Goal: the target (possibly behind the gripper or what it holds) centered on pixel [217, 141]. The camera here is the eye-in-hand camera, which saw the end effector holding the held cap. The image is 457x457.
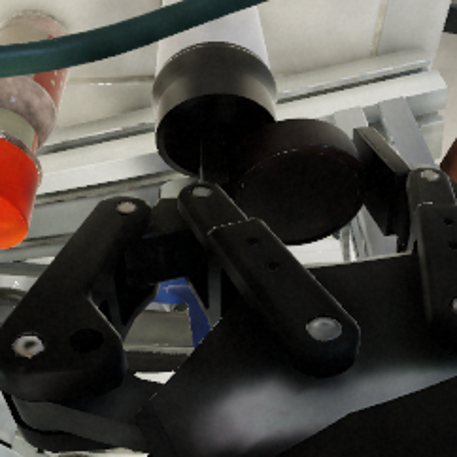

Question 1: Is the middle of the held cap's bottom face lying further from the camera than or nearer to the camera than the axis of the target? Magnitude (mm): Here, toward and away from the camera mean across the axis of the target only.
13.4 mm further
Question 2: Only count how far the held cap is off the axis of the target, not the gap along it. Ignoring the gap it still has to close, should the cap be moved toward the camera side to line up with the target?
Yes
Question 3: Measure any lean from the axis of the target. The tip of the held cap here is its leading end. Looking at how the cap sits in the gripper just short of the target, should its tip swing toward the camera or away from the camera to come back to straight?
Its tip should swing 7° toward the camera.
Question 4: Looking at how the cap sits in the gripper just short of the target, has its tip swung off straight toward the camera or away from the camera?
Its tip has swung 7° away from the camera.
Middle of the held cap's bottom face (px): (292, 172)
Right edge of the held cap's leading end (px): (357, 161)
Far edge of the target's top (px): (225, 180)
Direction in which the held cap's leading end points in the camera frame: [-0.01, -0.56, 0.83]
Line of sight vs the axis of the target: 46°
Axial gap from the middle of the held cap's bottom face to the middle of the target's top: 6.3 mm
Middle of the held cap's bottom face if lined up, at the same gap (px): (218, 155)
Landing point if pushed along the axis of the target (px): (289, 158)
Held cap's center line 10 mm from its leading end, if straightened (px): (297, 196)
